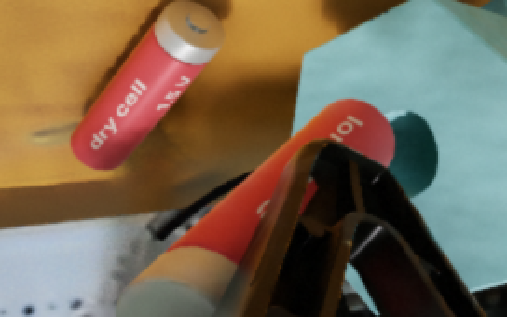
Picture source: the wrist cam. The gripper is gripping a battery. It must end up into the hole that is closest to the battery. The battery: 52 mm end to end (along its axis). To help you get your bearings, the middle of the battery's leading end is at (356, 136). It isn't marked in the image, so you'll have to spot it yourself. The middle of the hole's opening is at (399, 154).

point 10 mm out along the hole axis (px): (369, 158)
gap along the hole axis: 12.0 mm
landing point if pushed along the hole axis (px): (393, 133)
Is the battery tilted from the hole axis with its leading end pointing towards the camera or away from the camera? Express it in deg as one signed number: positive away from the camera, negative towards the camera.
11
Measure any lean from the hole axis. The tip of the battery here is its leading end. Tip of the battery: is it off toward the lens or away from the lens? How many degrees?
Away from the lens, 11°
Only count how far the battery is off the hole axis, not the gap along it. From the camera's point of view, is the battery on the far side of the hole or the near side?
The far side
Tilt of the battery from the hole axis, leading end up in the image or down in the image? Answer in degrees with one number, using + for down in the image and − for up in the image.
-22
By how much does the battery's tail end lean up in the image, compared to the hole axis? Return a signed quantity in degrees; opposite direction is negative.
-22
